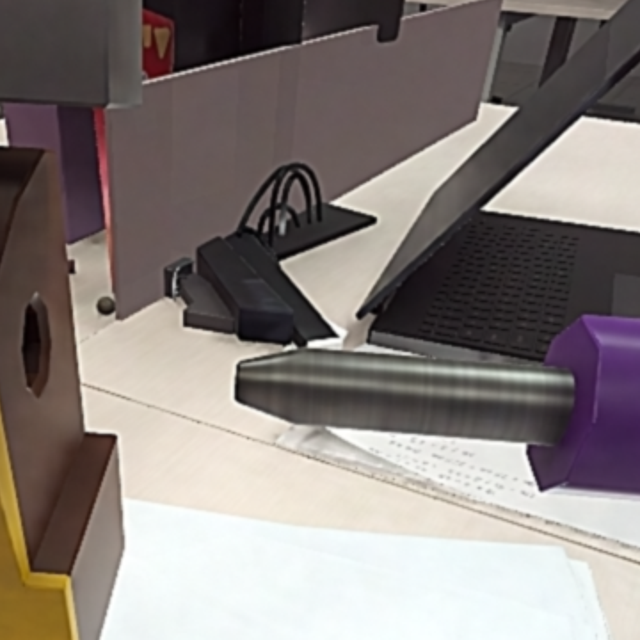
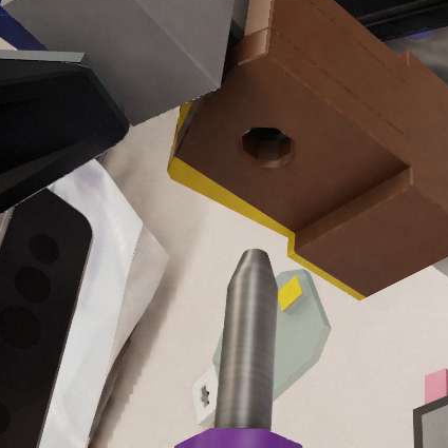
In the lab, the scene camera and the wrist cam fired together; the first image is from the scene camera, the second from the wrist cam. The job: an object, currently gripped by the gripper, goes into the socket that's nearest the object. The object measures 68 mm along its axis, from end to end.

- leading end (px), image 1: x=235, y=381
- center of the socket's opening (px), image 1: x=36, y=346
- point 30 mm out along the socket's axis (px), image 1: x=354, y=370
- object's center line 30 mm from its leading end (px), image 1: x=558, y=407
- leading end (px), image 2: x=255, y=254
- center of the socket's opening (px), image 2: x=265, y=147
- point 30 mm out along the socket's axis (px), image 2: x=248, y=312
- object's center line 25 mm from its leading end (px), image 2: x=243, y=416
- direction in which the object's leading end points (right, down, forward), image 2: [-0.02, -0.76, 0.65]
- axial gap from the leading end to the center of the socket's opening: 19 mm
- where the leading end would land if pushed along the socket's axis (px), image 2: x=265, y=155
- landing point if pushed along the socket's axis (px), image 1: x=34, y=366
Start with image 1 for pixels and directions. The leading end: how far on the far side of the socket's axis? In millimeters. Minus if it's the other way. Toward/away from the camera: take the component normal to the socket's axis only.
-1
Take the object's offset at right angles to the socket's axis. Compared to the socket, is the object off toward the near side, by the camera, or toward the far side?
Toward the near side, 1 mm.
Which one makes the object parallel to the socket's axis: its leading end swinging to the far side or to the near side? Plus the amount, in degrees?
far side, 1 deg
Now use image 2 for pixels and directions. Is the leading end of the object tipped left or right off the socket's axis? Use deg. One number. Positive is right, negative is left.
-1
